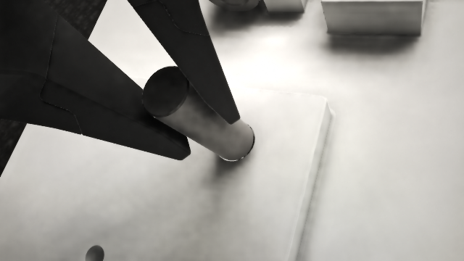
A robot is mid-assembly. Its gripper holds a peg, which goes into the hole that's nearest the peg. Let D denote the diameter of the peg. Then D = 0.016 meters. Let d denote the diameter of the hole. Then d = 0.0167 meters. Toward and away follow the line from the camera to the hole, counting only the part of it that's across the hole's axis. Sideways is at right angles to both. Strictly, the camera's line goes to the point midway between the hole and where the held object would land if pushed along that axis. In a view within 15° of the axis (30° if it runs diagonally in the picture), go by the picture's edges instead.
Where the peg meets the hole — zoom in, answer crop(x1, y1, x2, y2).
crop(140, 20, 310, 190)
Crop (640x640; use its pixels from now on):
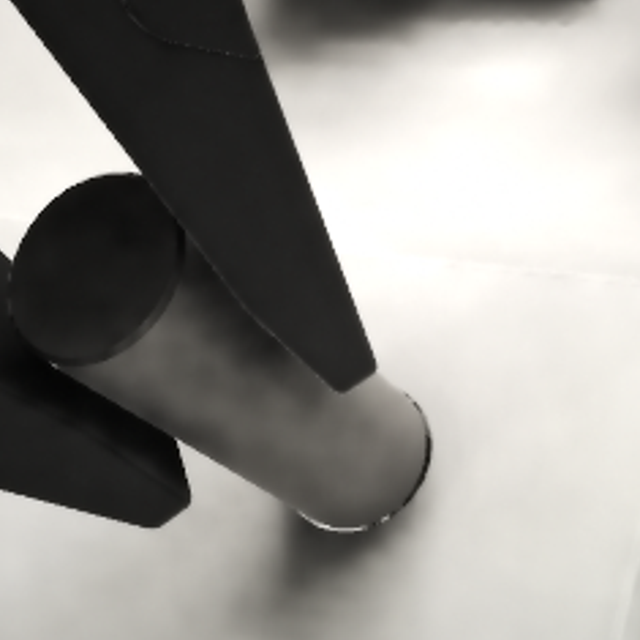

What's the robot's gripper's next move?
Swing the peg's tail end 6° to the right, pivoting on its lower end. Shift the peg 1.8 mm away from the viewer. Then slide it straight in.
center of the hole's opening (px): [354, 455]
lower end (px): [355, 454]
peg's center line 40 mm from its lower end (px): [154, 310]
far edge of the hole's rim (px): [309, 405]
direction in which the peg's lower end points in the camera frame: [0.41, 0.31, 0.86]
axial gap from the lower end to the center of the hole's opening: 2.9 mm
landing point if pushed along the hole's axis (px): [365, 465]
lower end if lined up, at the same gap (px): [345, 444]
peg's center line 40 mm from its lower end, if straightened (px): [184, 267]
